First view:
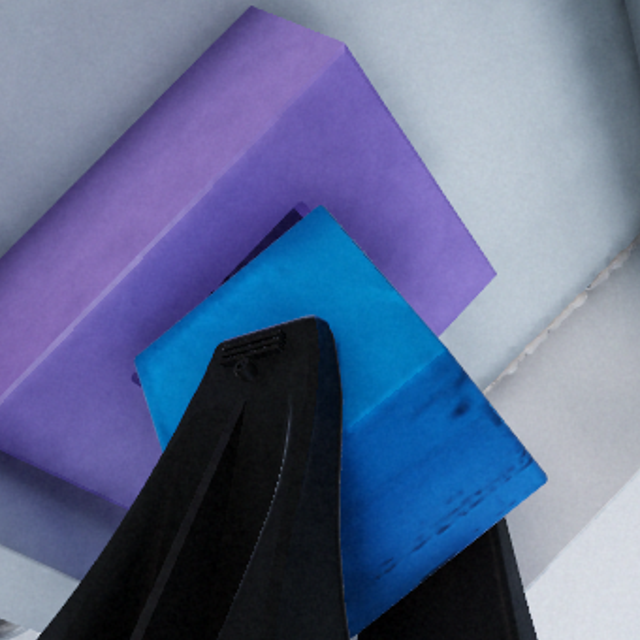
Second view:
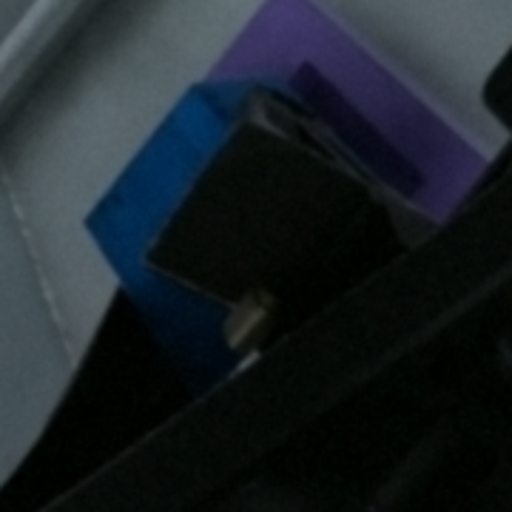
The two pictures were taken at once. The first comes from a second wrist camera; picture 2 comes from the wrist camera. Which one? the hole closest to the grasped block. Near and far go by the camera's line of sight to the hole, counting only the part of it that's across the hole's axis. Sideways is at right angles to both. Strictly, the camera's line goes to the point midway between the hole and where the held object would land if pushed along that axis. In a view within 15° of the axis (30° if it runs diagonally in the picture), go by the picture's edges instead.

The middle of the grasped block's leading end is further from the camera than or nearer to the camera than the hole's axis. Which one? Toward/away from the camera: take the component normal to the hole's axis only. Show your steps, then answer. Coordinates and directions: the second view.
The second view: leading end at (281, 186), hole at (309, 175)
The first view: leading end at (290, 343), hole at (282, 346)
Let g be the gap along the axis, d the offset away from the second view's camera, and s the offset downward in the second view
s ≈ 1.8 mm
In the second view it looks 8.9 mm out along the axis: 0.43 g + 0.9 d - 0.01 s = 8.9
In the first view it looks 0.7 mm out along the axis: 0.7 g - 0.62 d - 0.36 s = 0.7
Solving: g = 7.5 mm, d = 6.3 mm
=> Further

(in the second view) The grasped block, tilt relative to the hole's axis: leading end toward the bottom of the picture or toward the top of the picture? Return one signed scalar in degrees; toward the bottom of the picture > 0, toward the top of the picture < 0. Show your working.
Leading end at (281, 186)
10 mm back along its center line: (267, 194)
If it were straight, that would be at (265, 189)
The difference has a component of 5.7 px toward the bottom of the picture
At about 3.79 px/mm, that's 5.7 / 3.79 = 1.5 mm
Its back end leans asin(1.5 / 10) = 9° that way, so its leading end points toward the top of the picture
=> -9

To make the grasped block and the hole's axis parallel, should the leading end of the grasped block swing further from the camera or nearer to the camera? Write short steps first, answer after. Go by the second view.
Leading end at (281, 186)
10 mm back along its center line: (267, 194)
If it were straight, that would be at (265, 189)
The difference has a component of 1.3 px nearer to the camera
At about 3.03 px/mm, that's 1.3 / 3.03 = 0.4 mm
Its back end leans asin(0.4 / 10) = 2° that way, so its leading end points further from the camera
=> Nearer

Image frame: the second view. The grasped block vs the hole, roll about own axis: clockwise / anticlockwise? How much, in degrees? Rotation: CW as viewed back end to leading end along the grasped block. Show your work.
Across its leading end, its midline runs from (230, 127) to (339, 253)
Matched to the hole, that would run from (228, 128) to (341, 252)
So it's rolled about 2° clockwise
=> 2° clockwise
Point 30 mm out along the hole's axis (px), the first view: (355, 424)
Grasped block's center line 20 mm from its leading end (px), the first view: (326, 404)
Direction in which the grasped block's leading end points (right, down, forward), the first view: [-0.38, -0.51, 0.77]
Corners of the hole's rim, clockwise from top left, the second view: (306, 58), (427, 180), (313, 307), (214, 171)
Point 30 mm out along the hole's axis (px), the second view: (260, 182)
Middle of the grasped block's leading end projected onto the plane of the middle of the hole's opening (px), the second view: (292, 184)
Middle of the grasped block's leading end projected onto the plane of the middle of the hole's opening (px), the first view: (274, 326)

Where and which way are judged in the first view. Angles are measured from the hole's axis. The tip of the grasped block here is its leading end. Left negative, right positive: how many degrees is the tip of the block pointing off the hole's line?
9°

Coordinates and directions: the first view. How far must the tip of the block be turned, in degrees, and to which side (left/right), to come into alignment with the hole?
9 degrees, left
